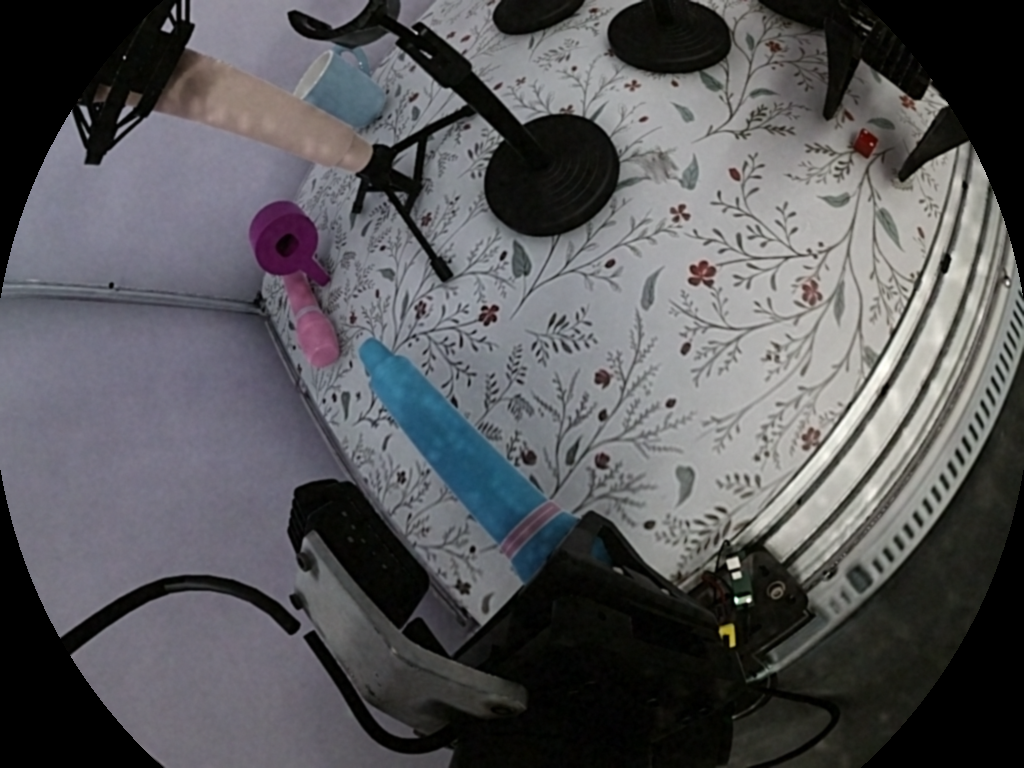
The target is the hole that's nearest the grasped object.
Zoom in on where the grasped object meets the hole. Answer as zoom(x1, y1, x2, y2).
zoom(250, 210, 520, 480)
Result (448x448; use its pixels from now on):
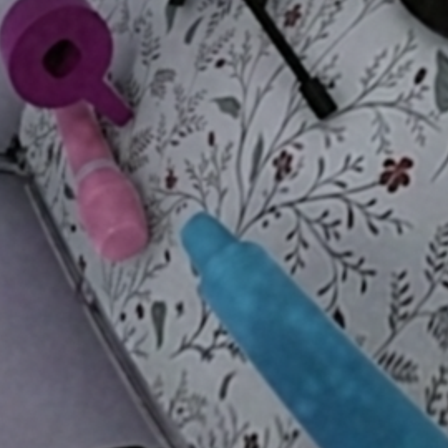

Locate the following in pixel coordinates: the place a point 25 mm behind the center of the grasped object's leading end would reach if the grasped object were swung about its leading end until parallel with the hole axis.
(223, 263)

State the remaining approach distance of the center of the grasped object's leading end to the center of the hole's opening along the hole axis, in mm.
202 mm

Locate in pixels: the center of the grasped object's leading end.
(196, 227)

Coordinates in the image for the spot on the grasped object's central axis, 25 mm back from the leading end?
(222, 258)

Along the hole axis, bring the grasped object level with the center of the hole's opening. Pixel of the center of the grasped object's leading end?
(70, 47)

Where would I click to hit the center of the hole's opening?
(62, 59)

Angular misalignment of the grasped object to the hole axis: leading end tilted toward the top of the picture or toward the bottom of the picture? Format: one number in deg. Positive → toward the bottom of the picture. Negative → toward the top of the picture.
7

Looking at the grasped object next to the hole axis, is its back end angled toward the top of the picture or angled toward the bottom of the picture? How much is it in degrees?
7° up

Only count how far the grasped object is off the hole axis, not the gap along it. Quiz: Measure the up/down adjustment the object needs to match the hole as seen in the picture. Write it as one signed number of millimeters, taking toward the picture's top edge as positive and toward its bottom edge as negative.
-4 mm

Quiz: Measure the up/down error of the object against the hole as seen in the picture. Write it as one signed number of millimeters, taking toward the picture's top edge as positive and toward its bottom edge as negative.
+4 mm
